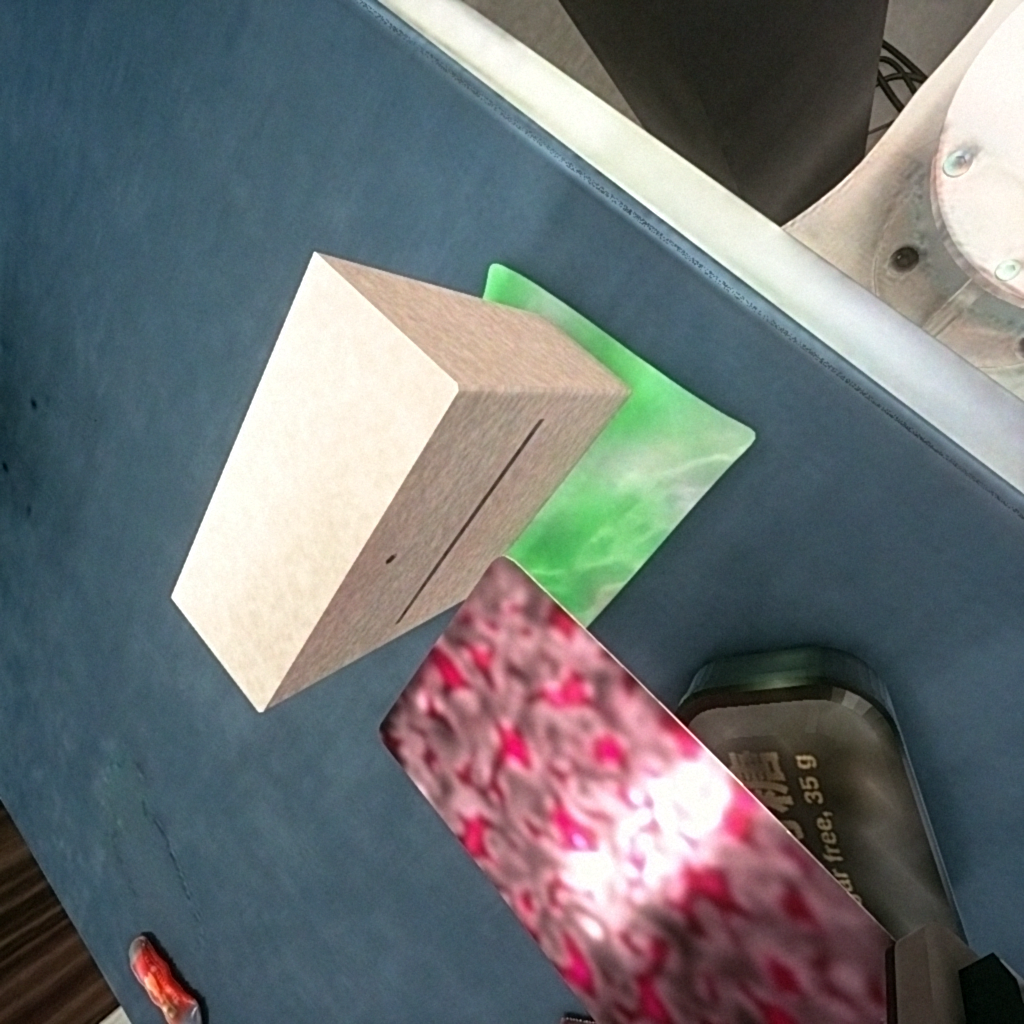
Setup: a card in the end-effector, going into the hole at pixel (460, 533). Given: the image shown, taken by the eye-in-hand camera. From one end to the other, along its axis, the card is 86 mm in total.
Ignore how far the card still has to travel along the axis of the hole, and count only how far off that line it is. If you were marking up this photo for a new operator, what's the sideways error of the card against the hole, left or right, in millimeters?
Left, 21.2 mm

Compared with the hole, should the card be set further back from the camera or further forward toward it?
Further back

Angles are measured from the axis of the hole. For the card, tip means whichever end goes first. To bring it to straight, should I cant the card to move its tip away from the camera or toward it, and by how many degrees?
Tip toward the camera, 5°

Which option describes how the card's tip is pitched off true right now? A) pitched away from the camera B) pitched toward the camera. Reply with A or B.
A
